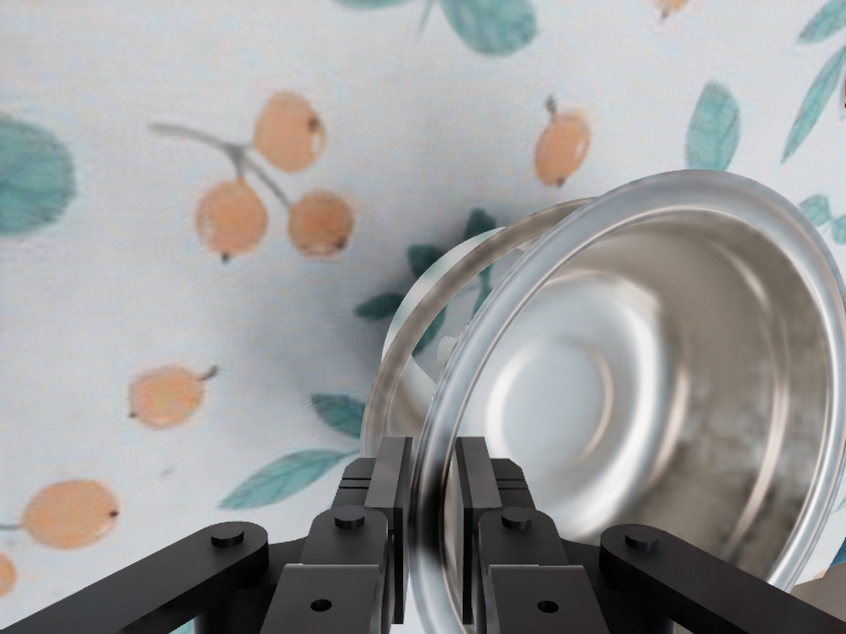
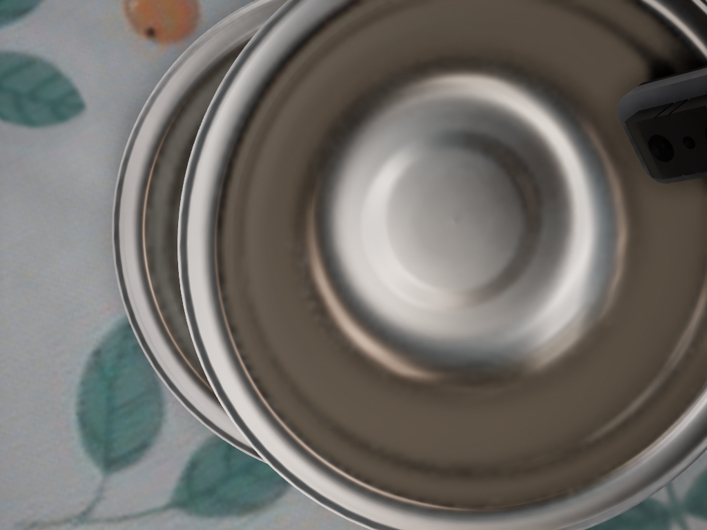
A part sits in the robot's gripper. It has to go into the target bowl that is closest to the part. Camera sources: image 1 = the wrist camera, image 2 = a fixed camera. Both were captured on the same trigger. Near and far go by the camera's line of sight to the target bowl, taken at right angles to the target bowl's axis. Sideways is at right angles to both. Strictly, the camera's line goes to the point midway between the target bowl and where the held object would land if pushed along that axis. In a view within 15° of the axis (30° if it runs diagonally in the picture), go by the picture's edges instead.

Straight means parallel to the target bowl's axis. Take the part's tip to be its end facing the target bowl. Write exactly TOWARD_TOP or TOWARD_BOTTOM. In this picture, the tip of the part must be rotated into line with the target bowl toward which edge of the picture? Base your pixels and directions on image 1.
TOWARD_TOP
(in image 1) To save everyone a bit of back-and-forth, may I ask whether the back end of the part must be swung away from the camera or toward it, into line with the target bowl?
Away
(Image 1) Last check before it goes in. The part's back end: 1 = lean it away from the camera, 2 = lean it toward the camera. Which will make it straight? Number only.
1
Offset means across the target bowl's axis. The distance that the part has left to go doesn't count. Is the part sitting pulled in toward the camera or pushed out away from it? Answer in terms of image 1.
Pulled in toward the camera, 20.4 mm.
